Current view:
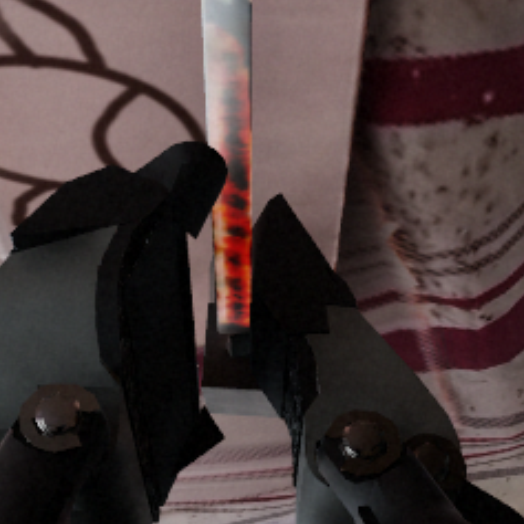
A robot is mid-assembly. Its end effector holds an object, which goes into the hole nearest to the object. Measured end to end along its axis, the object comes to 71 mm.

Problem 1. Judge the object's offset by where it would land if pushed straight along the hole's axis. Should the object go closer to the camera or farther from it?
Closer
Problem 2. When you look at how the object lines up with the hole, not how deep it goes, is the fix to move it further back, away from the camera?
No
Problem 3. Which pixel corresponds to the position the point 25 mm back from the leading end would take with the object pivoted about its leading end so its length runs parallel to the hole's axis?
[230, 285]
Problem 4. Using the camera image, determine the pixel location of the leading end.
[234, 331]
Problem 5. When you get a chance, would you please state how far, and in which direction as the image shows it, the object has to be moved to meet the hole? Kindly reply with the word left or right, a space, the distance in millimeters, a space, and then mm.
right 3.5 mm
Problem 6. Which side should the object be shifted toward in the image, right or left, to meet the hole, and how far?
Right, 3.5 mm
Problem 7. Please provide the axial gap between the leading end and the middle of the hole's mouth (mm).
1.5
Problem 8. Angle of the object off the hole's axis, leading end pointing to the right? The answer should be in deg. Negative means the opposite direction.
-1
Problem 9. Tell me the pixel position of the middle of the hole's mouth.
[253, 345]
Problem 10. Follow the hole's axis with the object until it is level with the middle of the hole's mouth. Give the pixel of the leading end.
[235, 334]
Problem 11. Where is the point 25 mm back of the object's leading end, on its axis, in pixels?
[232, 241]
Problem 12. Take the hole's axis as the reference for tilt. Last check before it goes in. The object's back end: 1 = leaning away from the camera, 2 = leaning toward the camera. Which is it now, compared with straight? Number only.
1
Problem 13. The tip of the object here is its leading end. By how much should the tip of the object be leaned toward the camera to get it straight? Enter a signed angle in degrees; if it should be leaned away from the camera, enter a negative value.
-20°
